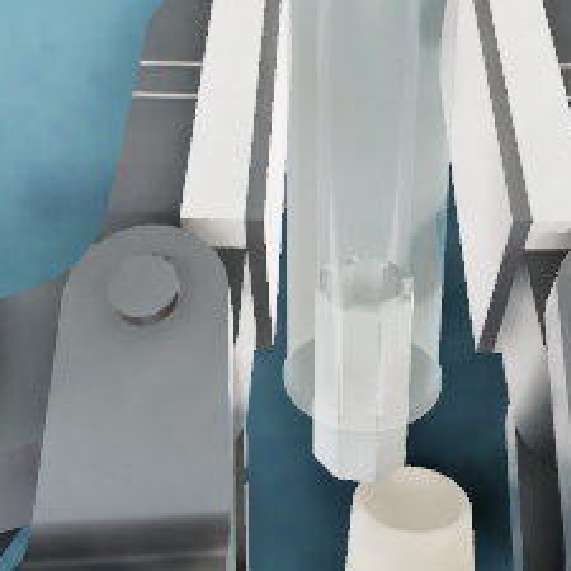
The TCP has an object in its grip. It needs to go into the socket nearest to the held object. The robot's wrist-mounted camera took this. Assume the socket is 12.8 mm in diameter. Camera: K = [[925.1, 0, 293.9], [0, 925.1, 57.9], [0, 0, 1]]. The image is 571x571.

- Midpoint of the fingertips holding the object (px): (370, 44)
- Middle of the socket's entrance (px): (411, 498)
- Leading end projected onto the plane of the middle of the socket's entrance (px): (359, 475)
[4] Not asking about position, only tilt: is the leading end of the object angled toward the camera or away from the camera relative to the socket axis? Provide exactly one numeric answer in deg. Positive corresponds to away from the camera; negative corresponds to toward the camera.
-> +10
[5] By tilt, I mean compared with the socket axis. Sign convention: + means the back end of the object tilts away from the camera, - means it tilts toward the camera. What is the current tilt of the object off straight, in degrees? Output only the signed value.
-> -10
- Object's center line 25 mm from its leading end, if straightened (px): (364, 262)
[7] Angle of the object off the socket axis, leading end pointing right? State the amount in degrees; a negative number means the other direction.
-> 0
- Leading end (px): (360, 447)
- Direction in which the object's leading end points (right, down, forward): [0.00, 0.94, 0.33]
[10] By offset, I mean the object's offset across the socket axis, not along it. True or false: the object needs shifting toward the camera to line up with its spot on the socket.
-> True
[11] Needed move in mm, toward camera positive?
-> 4.0 mm
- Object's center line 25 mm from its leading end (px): (364, 279)
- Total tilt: 10°
